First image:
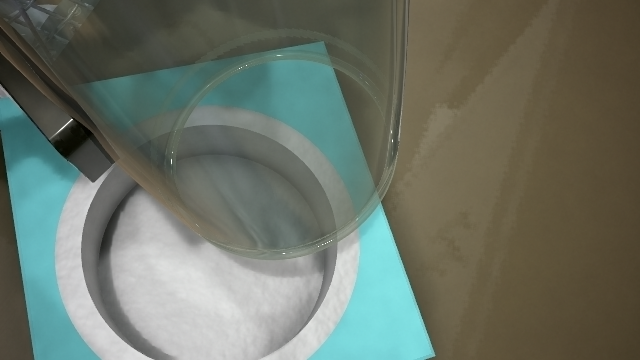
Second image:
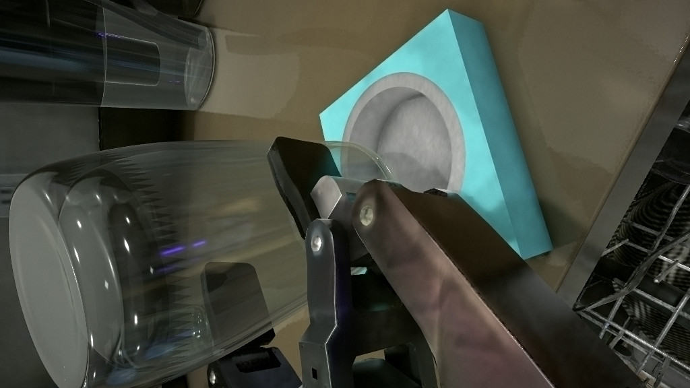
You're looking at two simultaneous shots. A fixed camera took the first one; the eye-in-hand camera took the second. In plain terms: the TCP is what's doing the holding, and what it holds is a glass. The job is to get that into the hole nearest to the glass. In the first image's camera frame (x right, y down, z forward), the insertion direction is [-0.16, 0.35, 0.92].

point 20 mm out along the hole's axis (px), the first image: (212, 217)
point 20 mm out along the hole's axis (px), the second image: (361, 160)
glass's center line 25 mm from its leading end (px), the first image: (260, 100)
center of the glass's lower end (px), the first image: (280, 149)
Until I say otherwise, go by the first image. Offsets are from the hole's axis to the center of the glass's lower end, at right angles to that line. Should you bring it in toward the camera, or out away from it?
In toward the camera
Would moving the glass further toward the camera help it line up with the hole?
Yes
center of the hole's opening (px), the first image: (214, 238)
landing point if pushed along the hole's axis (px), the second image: (369, 202)
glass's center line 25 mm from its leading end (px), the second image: (316, 213)
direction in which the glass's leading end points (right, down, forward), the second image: [0.58, -0.14, 0.80]
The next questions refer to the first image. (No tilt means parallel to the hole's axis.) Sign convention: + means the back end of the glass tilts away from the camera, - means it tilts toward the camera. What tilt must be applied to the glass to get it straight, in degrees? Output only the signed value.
-3
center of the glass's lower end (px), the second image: (347, 204)
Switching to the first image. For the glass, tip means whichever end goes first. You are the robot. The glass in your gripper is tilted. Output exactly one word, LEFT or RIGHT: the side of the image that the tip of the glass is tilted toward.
RIGHT
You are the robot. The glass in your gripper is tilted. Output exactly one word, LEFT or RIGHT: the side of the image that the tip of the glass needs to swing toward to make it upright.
LEFT
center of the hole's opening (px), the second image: (391, 160)
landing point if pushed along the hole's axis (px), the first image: (275, 169)
